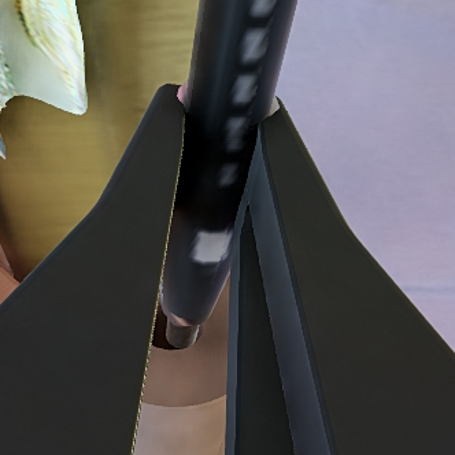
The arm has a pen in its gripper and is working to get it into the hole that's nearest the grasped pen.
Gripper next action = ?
Tilt the pen's tail end 8° farther from the camera, pivoting on its leading end. Move the pen 2.6 mm left and 6.1 mm farther from the camera. Then push it straight in.
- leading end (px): (181, 335)
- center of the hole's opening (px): (169, 321)
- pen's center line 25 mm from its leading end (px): (194, 265)
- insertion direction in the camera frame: [-0.06, 0.63, 0.77]
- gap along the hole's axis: 4.9 mm
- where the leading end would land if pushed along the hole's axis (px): (178, 350)
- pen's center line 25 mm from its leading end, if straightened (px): (195, 247)
